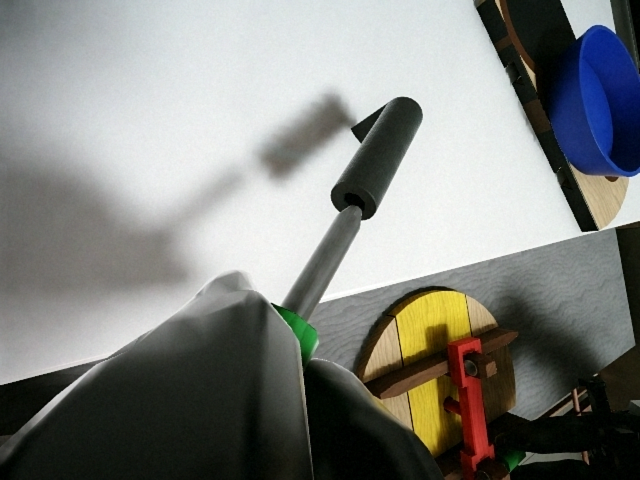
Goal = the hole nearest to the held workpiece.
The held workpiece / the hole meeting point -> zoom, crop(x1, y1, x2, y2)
crop(250, 150, 430, 330)
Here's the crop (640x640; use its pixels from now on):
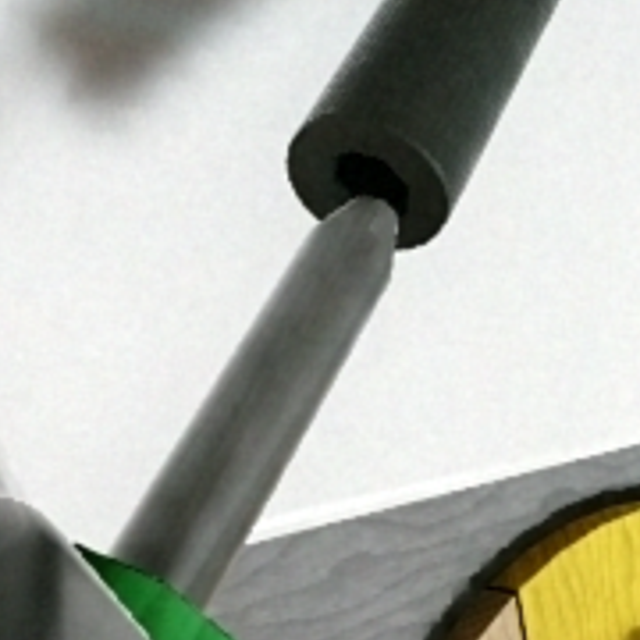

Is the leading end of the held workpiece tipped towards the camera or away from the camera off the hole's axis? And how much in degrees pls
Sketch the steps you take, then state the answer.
Leading end at (375, 212)
30 mm back along its center line: (201, 507)
If it were straight, that would be at (207, 511)
The difference has a component of 0.6 px towards the camera
At about 5.97 px/mm, that's 0.6 / 5.97 = 0.1 mm
Its rear end leans asin(0.1 / 30) = 0° that way
Answer: 0 degrees

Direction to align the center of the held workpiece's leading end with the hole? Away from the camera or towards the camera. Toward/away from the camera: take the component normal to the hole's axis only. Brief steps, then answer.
Leading end at (375, 212), hole at (364, 188)
Gap along the axis ≈ 6.5 mm
Pushed straight in, it lands at (404, 160)
Its miss has a component of 43.3 px towards the camera
Scale that way ≈ 7.87 px/mm
Offset = 43.3 / 7.87 = 5.5 mm
Answer: Away

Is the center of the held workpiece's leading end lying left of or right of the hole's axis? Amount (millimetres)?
1.8 mm right

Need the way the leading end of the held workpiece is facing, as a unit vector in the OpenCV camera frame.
[0.45, -0.71, 0.54]

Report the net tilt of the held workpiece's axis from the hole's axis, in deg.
1
